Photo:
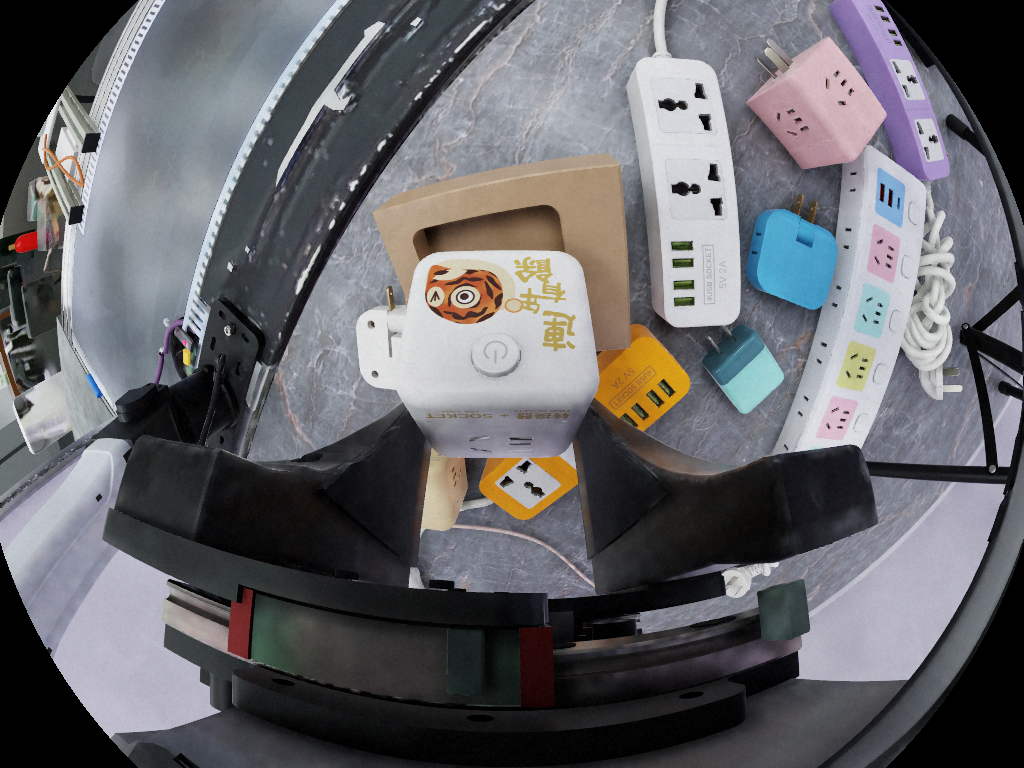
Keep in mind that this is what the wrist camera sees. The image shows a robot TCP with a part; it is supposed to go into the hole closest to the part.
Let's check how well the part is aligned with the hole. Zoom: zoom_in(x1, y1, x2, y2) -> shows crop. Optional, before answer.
zoom_in(320, 60, 720, 460)
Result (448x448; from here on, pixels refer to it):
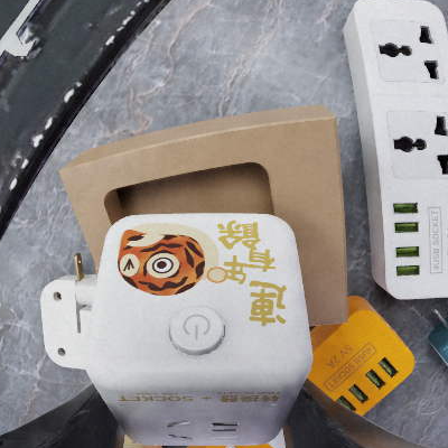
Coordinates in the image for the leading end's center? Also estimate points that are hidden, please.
(201, 266)
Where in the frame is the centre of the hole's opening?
(198, 249)
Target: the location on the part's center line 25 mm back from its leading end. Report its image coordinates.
(200, 326)
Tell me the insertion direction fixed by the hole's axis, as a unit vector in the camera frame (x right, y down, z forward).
[0.08, -0.69, 0.72]
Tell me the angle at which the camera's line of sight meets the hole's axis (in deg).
29
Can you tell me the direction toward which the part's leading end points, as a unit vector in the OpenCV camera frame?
[-0.01, -0.89, 0.45]
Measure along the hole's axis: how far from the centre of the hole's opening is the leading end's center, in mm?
15.0 mm
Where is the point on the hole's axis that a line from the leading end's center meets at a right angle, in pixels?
(193, 268)
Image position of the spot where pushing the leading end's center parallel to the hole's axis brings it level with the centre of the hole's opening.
(205, 247)
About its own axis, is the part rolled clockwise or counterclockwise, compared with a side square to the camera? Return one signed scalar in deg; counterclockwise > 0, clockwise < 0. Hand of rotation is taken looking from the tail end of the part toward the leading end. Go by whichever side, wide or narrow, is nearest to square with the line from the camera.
2
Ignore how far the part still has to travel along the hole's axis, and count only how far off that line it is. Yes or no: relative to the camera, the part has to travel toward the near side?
No
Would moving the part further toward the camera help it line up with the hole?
No
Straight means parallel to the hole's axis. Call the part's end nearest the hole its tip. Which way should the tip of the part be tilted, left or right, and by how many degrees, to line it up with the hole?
Right, 9 degrees
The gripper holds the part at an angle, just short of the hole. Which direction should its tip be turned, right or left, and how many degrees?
Right, 9 degrees
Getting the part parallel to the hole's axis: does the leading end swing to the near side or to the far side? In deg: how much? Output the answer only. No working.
18 deg to the far side
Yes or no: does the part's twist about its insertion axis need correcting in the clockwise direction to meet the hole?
No
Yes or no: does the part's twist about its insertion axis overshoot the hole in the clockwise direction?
Yes
